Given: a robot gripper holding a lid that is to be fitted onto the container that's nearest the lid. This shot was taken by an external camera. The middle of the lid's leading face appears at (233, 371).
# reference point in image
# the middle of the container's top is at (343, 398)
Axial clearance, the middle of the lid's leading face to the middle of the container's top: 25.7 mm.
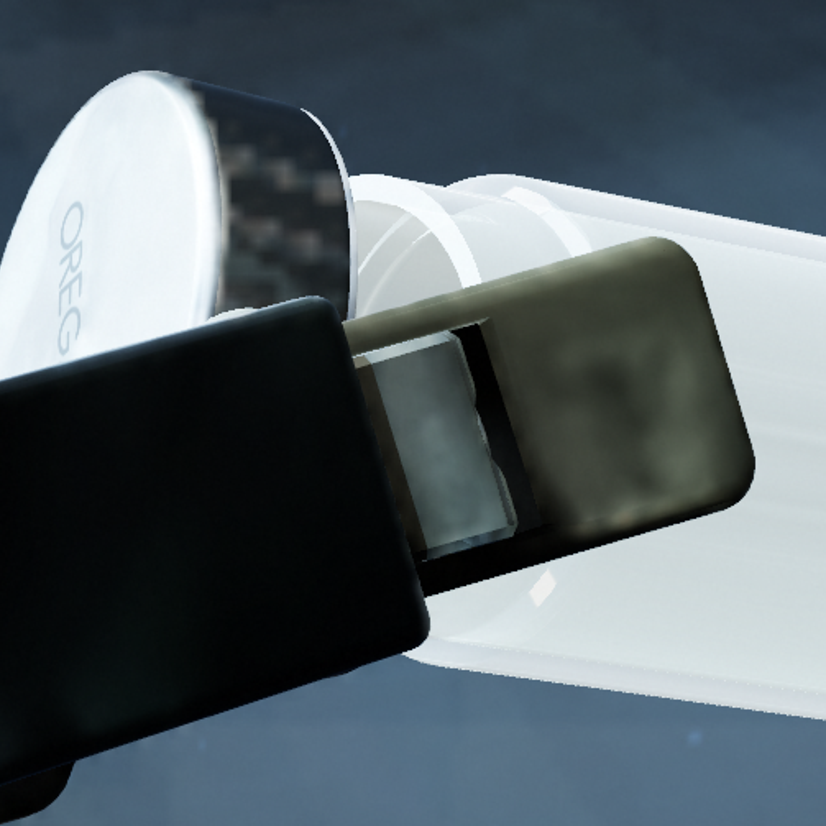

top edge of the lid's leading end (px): (292, 104)
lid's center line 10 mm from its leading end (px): (121, 345)
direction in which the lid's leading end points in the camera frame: [0.87, 0.21, 0.45]
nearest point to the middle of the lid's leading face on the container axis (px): (104, 359)
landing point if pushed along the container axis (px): (474, 410)
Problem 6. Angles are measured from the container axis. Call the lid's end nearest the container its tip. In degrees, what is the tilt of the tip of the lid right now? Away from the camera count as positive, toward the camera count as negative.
-15°
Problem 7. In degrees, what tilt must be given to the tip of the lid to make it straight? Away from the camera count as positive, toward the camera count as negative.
+15°
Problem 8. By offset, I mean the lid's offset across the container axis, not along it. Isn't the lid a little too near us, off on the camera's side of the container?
Yes
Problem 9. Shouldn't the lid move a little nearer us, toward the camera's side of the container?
No
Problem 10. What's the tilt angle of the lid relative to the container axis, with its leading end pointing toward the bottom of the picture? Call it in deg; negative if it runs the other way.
+3
